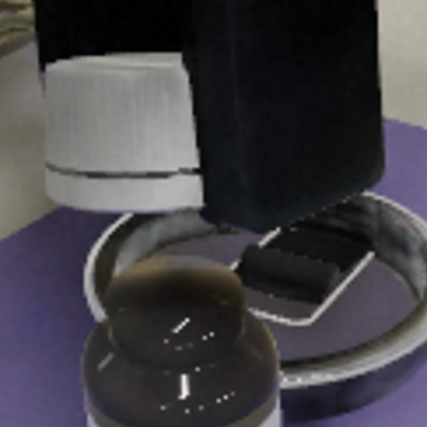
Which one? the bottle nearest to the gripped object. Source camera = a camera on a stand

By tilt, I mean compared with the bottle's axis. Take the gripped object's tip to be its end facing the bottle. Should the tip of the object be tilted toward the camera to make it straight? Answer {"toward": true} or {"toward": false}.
{"toward": false}
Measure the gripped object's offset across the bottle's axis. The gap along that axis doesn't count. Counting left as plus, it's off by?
2 mm
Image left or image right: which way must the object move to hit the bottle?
Image right
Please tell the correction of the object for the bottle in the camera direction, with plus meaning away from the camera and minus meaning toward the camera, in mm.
+3 mm
